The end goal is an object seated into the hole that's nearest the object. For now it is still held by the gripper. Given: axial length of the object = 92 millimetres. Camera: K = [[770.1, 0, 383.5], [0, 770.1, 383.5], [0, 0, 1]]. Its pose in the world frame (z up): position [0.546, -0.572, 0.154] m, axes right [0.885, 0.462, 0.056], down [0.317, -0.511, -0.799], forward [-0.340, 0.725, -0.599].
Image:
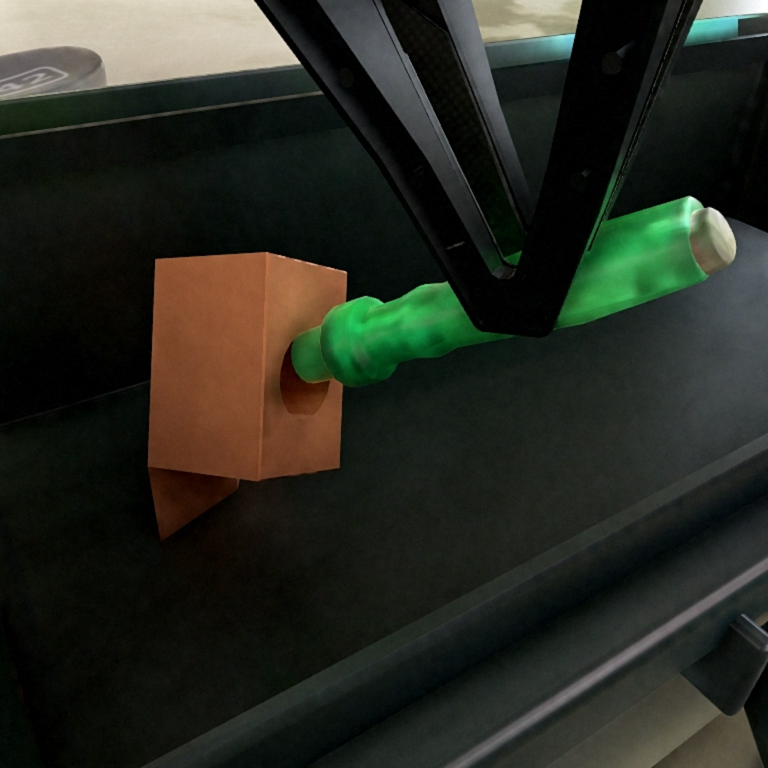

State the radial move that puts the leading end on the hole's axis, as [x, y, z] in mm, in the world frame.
[1.4, -0.4, -4.1]

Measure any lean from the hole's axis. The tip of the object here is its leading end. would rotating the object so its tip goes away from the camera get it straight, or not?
no

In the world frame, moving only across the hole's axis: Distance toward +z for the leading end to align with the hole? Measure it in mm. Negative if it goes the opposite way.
-4.1
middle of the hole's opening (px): (306, 375)
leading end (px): (307, 357)

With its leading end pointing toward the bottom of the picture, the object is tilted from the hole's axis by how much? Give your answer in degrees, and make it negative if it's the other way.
+14
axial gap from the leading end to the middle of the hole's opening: 1.5 mm

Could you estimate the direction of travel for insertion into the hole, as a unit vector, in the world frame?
[-0.95, 0.00, -0.33]

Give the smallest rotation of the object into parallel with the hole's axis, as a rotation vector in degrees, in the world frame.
[0, 16, 0]
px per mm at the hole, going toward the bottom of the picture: 4.3
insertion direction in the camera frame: [-0.86, -0.04, 0.52]
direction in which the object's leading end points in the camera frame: [-0.76, 0.20, 0.62]

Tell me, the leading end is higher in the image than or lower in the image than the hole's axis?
higher

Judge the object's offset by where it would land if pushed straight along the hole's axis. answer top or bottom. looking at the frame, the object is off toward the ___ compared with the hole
top
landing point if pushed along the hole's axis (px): (302, 357)

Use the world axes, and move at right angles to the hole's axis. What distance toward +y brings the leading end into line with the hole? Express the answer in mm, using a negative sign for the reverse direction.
-0.4

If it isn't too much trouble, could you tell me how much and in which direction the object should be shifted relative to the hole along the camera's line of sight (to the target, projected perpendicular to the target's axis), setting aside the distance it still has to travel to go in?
1.9 mm away from the camera

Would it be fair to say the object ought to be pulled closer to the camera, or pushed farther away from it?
pushed
